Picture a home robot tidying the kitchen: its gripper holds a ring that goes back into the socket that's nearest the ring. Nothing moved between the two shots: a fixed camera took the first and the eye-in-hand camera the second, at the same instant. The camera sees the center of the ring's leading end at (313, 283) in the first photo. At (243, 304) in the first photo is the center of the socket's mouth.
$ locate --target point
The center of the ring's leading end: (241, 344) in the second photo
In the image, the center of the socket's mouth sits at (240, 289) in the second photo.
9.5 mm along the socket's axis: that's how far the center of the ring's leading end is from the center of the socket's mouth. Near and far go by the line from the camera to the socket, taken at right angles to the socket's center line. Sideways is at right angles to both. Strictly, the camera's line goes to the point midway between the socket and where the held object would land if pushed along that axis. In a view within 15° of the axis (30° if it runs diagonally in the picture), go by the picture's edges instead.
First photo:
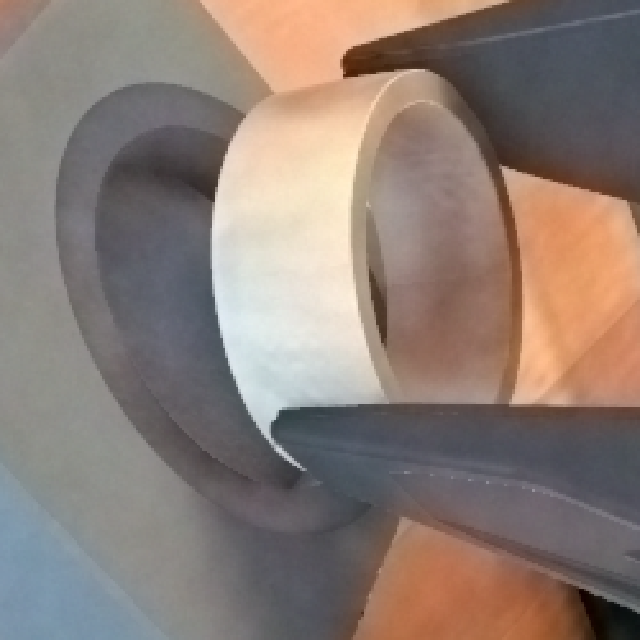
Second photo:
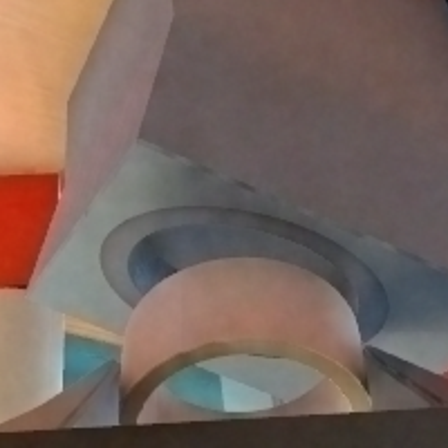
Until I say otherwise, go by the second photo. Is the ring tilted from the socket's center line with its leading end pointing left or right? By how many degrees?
left, 10°
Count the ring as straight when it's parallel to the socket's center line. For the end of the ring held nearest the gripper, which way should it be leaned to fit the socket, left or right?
left
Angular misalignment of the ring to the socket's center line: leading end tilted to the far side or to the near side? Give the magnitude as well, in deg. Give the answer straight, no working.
far side, 17°
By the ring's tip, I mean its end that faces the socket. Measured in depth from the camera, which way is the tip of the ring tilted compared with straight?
Away from the camera
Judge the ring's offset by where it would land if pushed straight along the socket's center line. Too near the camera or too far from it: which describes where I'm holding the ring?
Too near the camera.
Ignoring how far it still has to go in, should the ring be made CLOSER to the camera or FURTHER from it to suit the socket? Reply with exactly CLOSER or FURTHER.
FURTHER
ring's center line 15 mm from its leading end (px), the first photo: (444, 268)
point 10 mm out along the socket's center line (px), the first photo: (311, 265)
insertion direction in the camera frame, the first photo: [-0.73, 0.36, 0.59]
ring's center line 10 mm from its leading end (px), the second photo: (244, 400)
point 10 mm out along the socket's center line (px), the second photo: (231, 347)
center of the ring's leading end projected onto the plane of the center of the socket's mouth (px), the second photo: (249, 288)
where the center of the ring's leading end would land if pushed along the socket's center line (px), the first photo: (247, 320)
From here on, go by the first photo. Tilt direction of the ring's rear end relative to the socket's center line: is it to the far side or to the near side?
far side
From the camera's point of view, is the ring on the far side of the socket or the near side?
The near side
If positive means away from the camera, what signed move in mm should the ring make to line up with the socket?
+0.7 mm
